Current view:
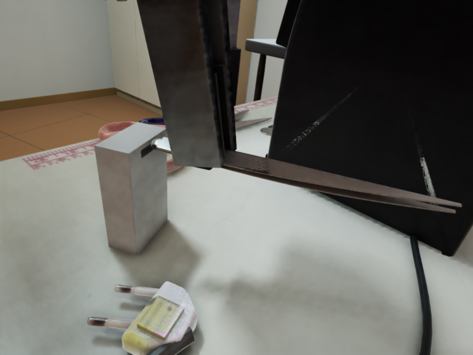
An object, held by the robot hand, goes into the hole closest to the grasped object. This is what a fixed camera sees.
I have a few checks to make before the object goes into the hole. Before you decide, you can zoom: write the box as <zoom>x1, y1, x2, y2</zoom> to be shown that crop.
<zoom>120, 90, 220, 190</zoom>
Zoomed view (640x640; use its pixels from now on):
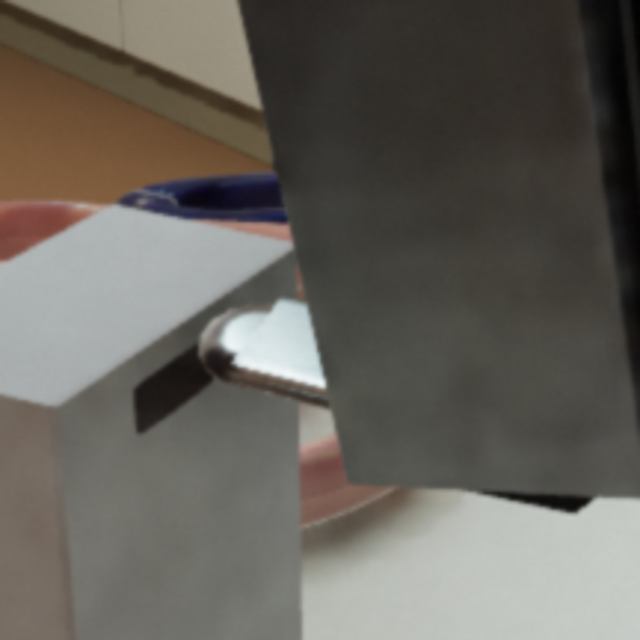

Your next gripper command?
Roll the object 16.8° clockwise, as seen from its tail end. Move the object 5 mm toward the bottom of the picture and 2 mm away from the viewer. Then slide it straight in.

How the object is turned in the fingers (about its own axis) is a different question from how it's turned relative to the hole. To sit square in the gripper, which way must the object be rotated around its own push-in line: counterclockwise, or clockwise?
It must be rotated clockwise, by 17.8 degrees.

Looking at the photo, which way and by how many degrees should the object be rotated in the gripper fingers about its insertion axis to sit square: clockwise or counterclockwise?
clockwise, 17.8°

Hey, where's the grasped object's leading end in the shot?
(205, 329)

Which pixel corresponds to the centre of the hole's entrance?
(175, 384)

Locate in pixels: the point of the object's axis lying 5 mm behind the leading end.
(262, 342)

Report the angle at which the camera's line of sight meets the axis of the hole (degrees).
61.8°

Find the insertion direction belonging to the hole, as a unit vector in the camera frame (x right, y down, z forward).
[-0.95, -0.23, 0.19]

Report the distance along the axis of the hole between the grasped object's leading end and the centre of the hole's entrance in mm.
3 mm

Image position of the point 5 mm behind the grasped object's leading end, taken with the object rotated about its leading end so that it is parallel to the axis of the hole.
(262, 342)

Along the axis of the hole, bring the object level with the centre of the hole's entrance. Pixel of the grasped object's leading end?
(174, 322)

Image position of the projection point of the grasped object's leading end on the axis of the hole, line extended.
(206, 391)

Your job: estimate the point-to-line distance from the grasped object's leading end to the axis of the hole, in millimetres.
5 mm
